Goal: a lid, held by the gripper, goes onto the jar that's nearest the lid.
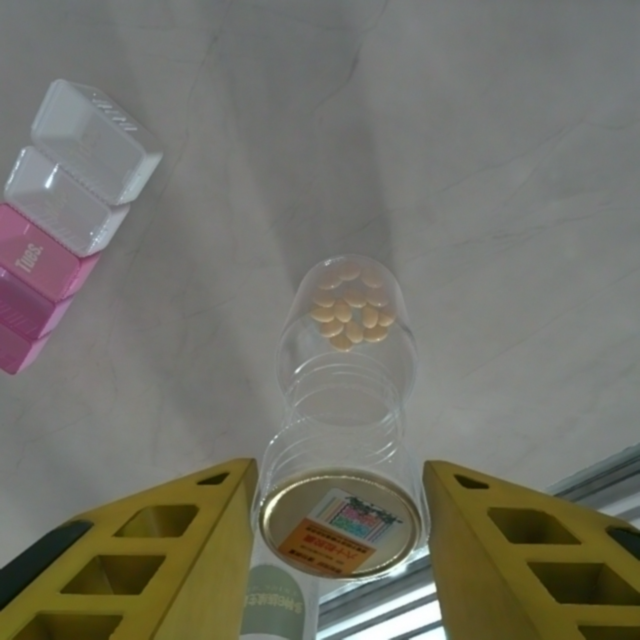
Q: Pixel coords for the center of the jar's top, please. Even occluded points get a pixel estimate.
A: [341, 433]

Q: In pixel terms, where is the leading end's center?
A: [339, 474]

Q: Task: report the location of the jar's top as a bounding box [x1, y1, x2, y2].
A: [280, 381, 404, 478]

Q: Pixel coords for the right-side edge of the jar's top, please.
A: [404, 437]

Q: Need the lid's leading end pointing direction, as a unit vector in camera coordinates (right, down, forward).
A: [0.06, -0.43, 0.90]

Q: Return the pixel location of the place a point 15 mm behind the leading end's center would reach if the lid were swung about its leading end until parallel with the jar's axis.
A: [336, 530]

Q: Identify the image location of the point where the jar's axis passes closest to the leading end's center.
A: [340, 464]

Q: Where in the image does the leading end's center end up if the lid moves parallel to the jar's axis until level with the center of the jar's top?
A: [341, 443]

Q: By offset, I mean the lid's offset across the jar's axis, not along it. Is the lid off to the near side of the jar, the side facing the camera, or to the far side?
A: far

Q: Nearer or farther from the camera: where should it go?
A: nearer

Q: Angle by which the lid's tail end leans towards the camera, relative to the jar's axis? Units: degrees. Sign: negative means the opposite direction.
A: 0
